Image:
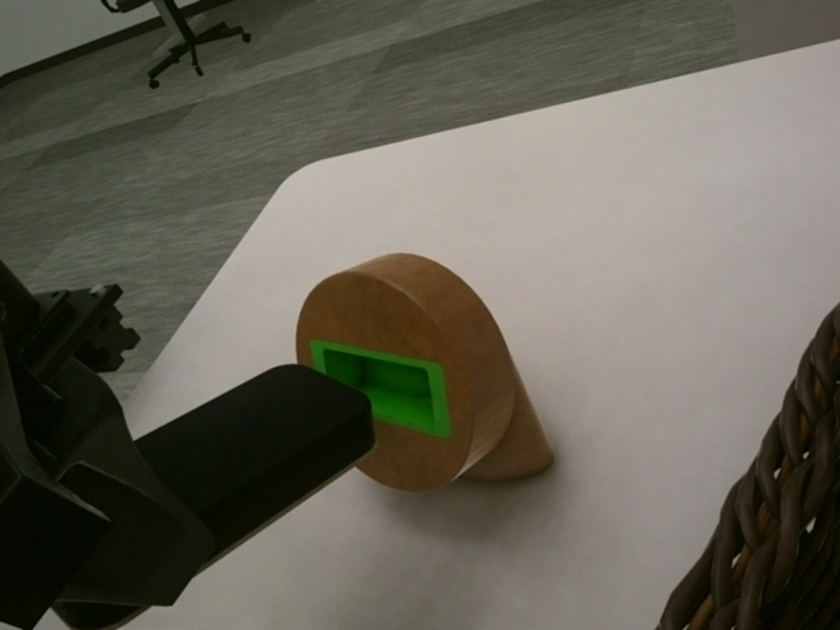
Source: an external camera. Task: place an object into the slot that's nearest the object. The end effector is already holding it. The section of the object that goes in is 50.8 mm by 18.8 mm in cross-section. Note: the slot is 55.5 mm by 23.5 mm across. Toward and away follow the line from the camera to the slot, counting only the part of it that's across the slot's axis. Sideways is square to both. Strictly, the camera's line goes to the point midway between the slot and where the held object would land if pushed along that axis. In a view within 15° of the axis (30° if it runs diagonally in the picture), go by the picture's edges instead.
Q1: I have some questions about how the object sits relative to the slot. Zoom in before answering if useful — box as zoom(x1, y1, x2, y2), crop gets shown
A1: zoom(120, 240, 510, 630)
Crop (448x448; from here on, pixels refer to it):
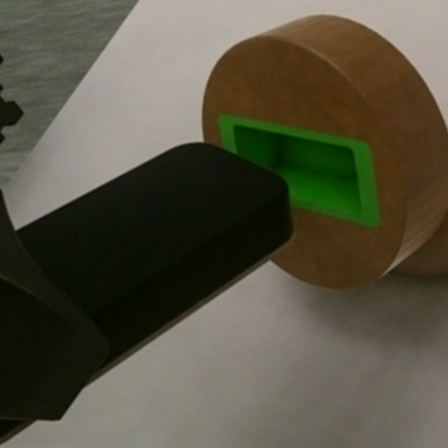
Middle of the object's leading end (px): (251, 181)
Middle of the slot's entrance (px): (294, 167)
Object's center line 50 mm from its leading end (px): (118, 261)
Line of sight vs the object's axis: 59°
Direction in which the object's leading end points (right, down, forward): [0.68, -0.38, 0.63]
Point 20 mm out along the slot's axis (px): (252, 191)
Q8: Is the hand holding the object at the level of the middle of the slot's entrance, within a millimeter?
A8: No
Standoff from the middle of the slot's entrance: 0.0215 m
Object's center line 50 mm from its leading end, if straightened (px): (123, 252)
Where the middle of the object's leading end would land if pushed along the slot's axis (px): (297, 155)
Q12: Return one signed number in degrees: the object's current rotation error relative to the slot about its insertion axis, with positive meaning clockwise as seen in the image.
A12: 8
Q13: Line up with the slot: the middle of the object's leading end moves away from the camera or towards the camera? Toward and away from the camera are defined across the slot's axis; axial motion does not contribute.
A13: Away
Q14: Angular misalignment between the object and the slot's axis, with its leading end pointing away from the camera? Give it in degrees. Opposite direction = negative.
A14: -6
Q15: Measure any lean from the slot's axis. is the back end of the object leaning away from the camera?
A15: yes
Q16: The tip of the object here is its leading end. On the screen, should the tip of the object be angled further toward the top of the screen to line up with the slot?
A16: No
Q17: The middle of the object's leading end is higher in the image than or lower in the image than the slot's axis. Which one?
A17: Higher
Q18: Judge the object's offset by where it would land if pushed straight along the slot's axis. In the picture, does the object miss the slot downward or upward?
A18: It misses upward in the picture.
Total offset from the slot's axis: 0.0053 m
